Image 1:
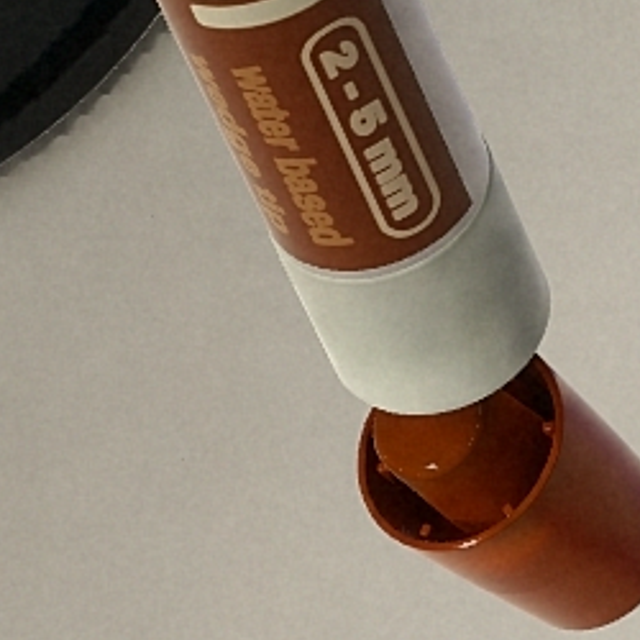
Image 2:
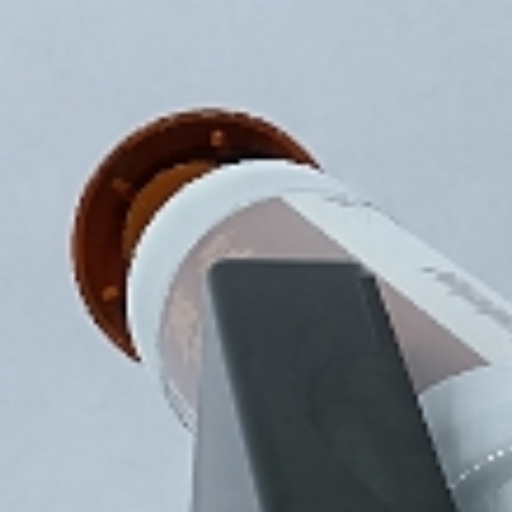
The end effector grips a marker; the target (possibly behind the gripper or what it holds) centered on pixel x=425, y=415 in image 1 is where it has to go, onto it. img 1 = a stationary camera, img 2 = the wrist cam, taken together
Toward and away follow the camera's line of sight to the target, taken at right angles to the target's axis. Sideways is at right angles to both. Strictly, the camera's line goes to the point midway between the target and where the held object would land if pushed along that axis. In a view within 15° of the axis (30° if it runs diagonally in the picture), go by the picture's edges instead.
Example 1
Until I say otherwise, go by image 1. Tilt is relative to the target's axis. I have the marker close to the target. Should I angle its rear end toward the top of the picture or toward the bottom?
Bottom
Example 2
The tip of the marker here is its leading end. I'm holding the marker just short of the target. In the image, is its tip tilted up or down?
Down
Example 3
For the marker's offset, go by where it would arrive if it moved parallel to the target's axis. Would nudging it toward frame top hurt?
Yes
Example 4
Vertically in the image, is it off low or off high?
High
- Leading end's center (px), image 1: (441, 325)
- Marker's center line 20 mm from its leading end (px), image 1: (364, 158)
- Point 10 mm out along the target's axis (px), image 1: (361, 367)
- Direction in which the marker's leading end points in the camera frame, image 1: [0.23, 0.61, 0.76]
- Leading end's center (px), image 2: (263, 296)
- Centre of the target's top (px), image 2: (198, 237)
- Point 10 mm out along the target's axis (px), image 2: (181, 221)
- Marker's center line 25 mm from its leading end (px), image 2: (323, 357)
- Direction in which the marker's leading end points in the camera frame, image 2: [-0.06, -0.17, 0.98]
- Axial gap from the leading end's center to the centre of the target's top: 0.43 cm
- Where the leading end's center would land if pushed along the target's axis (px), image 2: (269, 302)
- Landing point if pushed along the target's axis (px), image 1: (468, 346)
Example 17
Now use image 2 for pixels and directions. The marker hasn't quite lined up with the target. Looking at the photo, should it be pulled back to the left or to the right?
It should be pulled back to the left.
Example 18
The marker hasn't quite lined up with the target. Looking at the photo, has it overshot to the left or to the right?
It has overshot to the right.
